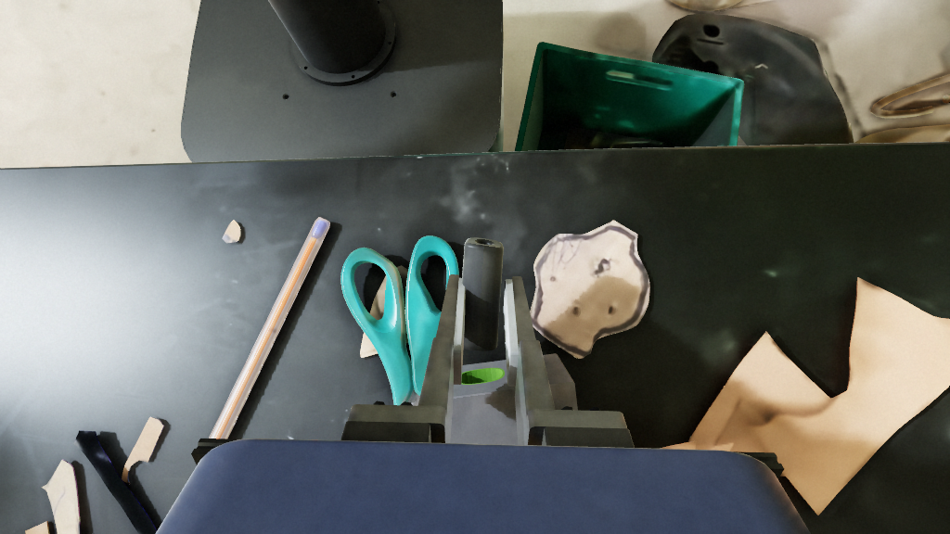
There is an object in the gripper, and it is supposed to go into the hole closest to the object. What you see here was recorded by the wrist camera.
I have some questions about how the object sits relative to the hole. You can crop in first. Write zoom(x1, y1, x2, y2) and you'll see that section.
zoom(390, 200, 620, 430)
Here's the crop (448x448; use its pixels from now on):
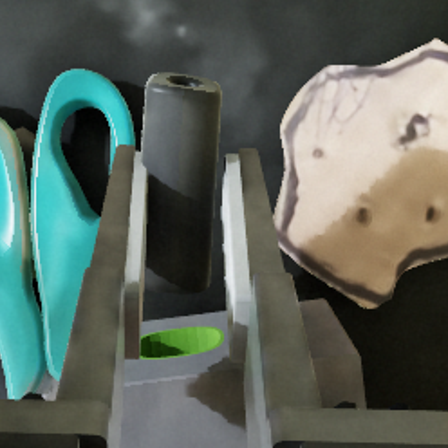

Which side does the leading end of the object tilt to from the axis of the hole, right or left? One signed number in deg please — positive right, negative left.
-10.7

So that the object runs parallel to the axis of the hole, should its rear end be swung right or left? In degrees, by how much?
Left, 10.7°

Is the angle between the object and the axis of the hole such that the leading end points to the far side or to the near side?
Far side

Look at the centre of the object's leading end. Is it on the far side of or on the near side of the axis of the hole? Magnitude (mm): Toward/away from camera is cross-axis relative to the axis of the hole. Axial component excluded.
Far side, 5.6 mm

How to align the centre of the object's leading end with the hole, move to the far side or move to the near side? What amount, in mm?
Near side, 5.6 mm

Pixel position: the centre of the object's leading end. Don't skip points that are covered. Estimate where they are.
[171, 277]

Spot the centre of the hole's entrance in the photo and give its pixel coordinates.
[177, 342]

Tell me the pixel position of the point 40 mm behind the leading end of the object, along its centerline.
[183, 119]

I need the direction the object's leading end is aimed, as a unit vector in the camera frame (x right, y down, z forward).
[-0.07, 0.94, 0.33]

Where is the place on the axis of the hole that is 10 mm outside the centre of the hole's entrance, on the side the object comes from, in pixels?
[171, 300]

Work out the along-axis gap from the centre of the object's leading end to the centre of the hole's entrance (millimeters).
14.0 mm

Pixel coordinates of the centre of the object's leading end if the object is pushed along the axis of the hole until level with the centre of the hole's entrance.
[178, 334]

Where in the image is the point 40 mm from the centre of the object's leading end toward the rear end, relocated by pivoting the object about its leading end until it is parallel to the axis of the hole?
[149, 112]

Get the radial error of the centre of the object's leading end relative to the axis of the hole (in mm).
5.6 mm

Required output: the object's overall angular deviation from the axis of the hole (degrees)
17.5°
